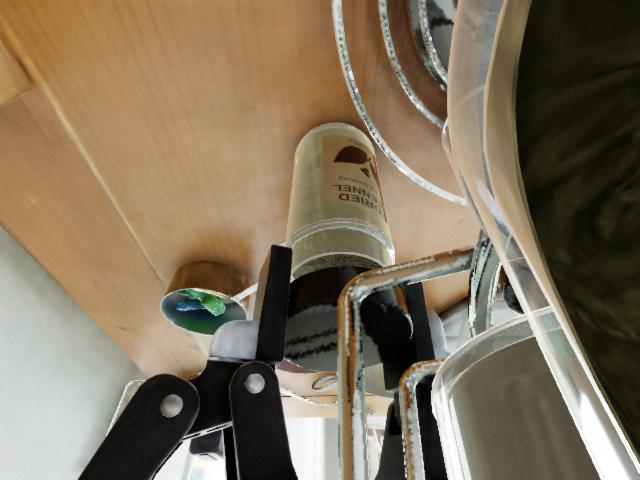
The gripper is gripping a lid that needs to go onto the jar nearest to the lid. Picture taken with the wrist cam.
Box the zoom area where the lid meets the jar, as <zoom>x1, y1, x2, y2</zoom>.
<zoom>250, 220, 430, 400</zoom>
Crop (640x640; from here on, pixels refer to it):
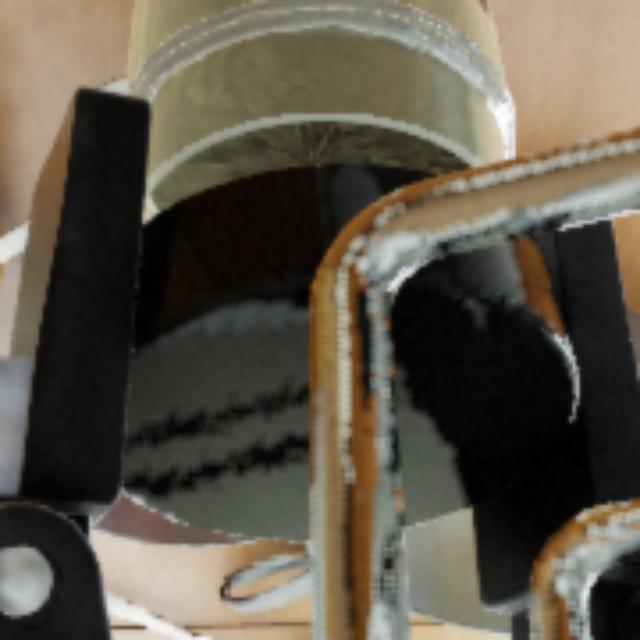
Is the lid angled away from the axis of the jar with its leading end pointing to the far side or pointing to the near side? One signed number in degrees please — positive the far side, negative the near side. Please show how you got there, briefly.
Leading end at [319, 316]
10 mm back along its center line: [329, 406]
If it were straight, that would be at [323, 408]
The difference has a component of 1.2 px to the near side
At about 5.59 px/mm, that's 1.2 / 5.59 = 0.2 mm
Its back end leans asin(0.2 / 10) = 1° that way, so its leading end points to the far side
Answer: 1
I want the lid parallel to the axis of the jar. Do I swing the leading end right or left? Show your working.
Leading end at [319, 316]
10 mm back along its center line: [329, 406]
If it were straight, that would be at [323, 408]
The difference has a component of 6.7 px right
At about 10.88 px/mm, that's 6.7 / 10.88 = 0.6 mm
Its back end leans asin(0.6 / 10) = 3° that way, so its leading end points left
Answer: Right
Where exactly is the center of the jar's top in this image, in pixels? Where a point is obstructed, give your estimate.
[319, 246]
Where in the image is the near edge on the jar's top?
[314, 110]
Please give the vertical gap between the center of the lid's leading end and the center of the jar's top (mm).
8.3 mm
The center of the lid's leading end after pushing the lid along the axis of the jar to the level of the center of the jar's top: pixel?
[317, 247]
